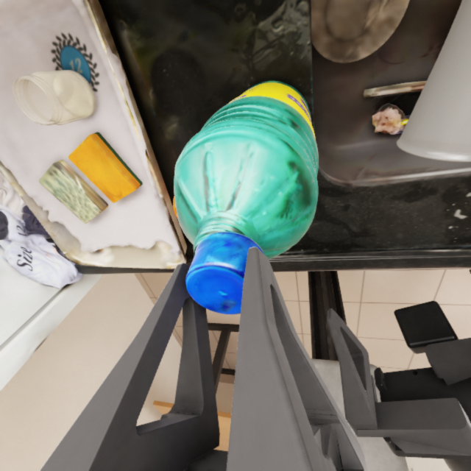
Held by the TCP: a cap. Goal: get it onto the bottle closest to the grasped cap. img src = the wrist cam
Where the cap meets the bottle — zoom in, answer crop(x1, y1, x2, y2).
crop(170, 190, 300, 320)
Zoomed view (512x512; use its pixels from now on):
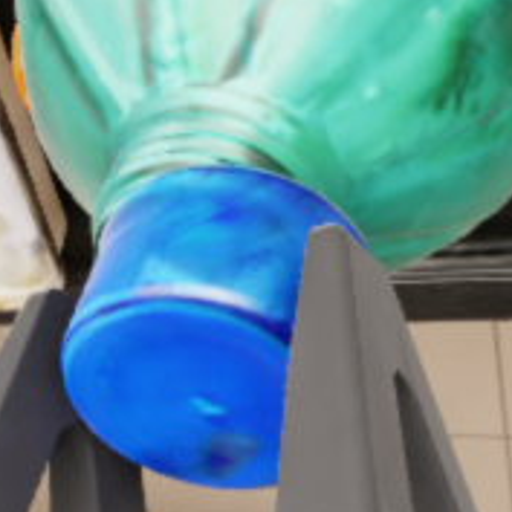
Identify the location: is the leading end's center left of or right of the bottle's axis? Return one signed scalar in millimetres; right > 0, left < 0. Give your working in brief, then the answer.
Leading end at [239, 275], bottle at [191, 276]
Gap along the axis ≈ 1.7 mm
Pushed straight on, it lands at [242, 266]
Its miss has a component of 44.5 px right
Scale that way ≈ 7.92 px/mm
Offset = 44.5 / 7.92 = 5.6 mm
Answer: 5.6
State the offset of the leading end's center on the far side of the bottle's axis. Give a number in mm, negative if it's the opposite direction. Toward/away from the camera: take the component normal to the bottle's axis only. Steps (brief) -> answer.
Leading end at [239, 275], bottle at [191, 276]
Gap along the axis ≈ 1.7 mm
Pushed straight on, it lands at [242, 266]
Its miss has a component of 27.0 px closer to the camera
Scale that way ≈ 5.64 px/mm
Offset = 27.0 / 5.64 = 4.8 mm
Answer: -4.8
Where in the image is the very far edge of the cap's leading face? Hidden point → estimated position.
[207, 361]
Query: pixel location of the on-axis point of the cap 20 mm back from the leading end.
[202, 401]
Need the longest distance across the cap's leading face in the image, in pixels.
282 px
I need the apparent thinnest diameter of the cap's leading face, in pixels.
204 px
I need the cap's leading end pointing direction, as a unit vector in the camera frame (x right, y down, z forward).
[0.19, -0.59, 0.78]
